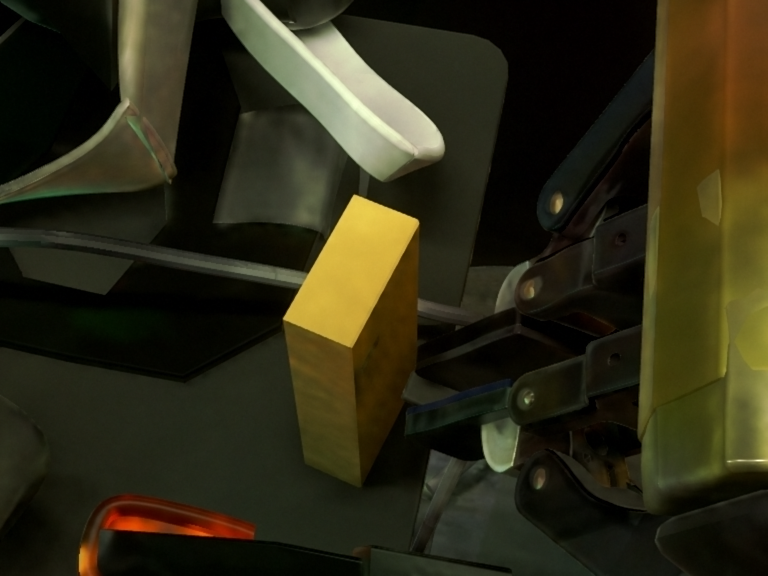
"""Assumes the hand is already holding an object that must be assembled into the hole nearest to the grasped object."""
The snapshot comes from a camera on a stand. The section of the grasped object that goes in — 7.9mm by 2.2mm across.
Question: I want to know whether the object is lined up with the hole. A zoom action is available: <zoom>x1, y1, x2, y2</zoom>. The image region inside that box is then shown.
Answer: <zoom>330, 300, 450, 420</zoom>
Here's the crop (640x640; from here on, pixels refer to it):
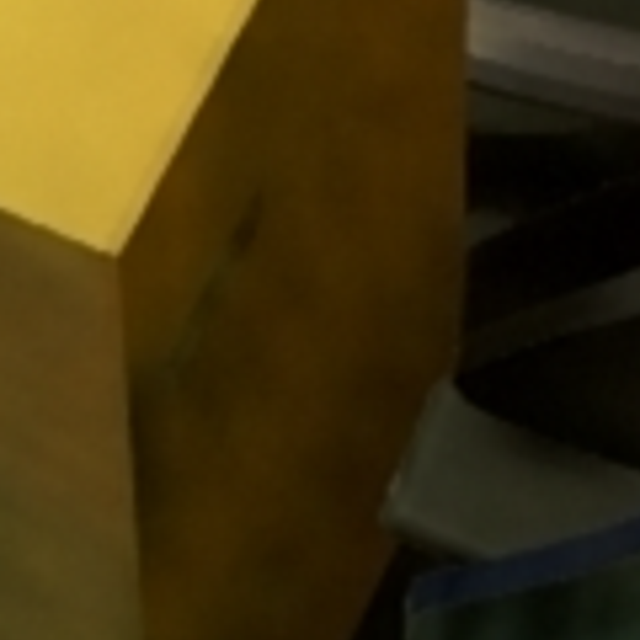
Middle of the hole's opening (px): (215, 288)
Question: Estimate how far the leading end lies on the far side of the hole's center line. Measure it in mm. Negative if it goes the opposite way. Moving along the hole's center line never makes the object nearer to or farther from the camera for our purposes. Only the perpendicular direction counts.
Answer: 8.3
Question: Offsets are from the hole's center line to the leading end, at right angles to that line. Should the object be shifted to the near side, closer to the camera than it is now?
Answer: Yes
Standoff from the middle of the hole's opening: 9.1 mm
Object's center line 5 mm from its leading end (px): (510, 494)
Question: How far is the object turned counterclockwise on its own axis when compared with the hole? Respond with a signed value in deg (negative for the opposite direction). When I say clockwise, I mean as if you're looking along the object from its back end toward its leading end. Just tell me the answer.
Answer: 1
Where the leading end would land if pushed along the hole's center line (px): (223, 368)
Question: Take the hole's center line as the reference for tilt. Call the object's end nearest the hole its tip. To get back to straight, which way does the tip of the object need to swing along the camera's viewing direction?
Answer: Away from the camera
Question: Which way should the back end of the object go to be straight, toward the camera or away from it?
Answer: Toward the camera, by 19°.
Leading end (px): (409, 447)
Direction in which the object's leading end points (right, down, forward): [-0.90, -0.42, -0.11]
